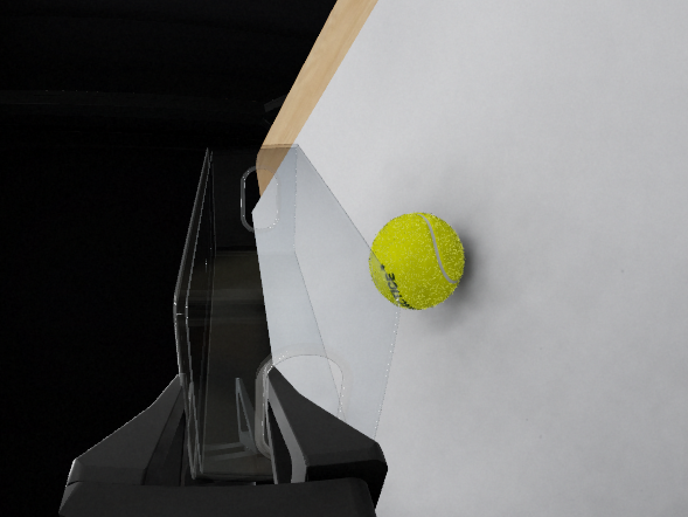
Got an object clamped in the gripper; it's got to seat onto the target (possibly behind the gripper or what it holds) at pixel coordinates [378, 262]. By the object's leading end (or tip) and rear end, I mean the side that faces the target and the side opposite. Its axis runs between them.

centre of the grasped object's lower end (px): x=323, y=262
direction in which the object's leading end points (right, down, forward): [1.00, -0.02, 0.02]
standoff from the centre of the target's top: 42.2 mm
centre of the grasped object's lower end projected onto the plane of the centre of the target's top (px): x=381, y=260
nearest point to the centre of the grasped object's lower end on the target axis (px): x=320, y=264

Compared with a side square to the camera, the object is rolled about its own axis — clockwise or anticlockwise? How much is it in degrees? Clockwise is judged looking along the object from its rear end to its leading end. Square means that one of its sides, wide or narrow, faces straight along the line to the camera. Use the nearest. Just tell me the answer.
clockwise, 25.9°

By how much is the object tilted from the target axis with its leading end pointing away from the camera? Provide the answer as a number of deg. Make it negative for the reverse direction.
-15.7

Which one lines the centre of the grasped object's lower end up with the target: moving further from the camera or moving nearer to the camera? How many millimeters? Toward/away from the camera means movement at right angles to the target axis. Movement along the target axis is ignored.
further, 4.2 mm

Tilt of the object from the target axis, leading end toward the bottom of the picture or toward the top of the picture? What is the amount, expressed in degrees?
up, 0.3°
